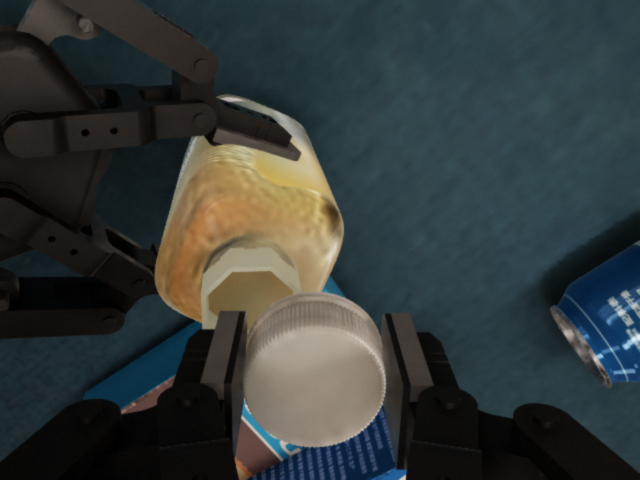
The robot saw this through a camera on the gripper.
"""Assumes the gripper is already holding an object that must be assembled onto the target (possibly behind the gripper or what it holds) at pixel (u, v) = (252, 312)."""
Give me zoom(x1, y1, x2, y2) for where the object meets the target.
zoom(60, 90, 450, 480)
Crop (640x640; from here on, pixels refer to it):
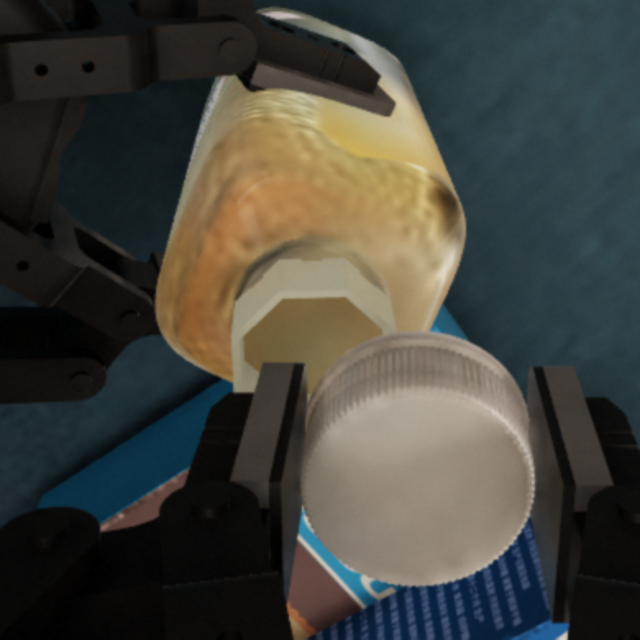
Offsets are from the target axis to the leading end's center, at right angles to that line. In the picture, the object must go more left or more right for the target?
More left
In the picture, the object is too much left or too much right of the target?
Too much right
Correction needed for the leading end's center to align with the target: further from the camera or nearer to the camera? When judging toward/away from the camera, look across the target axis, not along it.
nearer
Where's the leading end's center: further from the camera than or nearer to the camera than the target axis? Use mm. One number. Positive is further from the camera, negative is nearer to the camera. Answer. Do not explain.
+4.2
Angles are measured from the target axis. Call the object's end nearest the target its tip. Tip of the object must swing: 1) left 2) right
1
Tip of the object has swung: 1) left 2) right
2
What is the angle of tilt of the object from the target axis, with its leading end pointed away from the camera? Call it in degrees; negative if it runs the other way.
+2
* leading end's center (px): (416, 431)
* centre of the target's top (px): (316, 364)
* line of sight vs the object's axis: 30°
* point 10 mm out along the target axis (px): (318, 392)
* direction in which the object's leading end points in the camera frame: [-0.03, -0.36, 0.93]
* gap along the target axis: 20.2 mm
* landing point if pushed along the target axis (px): (403, 373)
